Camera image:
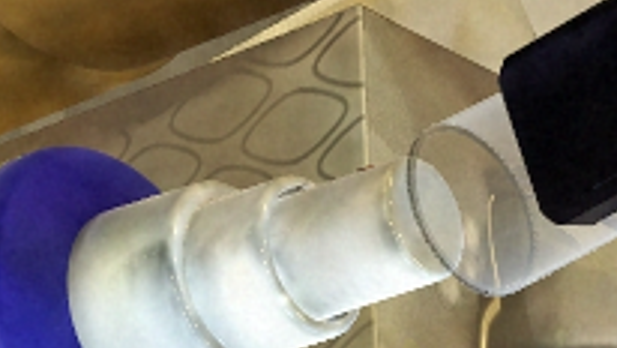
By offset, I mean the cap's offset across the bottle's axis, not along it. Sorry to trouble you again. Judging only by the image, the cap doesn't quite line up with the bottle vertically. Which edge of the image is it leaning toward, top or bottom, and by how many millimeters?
Bottom, 1.1 mm

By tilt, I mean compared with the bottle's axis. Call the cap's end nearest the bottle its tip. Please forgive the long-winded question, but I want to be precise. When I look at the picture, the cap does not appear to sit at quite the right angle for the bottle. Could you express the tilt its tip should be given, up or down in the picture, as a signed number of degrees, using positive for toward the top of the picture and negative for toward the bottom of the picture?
+6°

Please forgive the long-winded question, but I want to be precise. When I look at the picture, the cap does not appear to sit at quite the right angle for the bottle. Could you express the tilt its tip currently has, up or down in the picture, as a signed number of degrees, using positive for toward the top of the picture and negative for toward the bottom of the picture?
-6°

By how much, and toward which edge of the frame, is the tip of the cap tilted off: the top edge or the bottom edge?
6° toward the bottom edge

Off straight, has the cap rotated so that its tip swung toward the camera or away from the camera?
Away from the camera

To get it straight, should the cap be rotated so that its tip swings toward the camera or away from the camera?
Toward the camera

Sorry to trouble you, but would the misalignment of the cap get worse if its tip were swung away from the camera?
Yes

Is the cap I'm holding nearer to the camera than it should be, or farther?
It's farther than it should be.

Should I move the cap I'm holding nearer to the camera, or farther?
I should move it nearer.
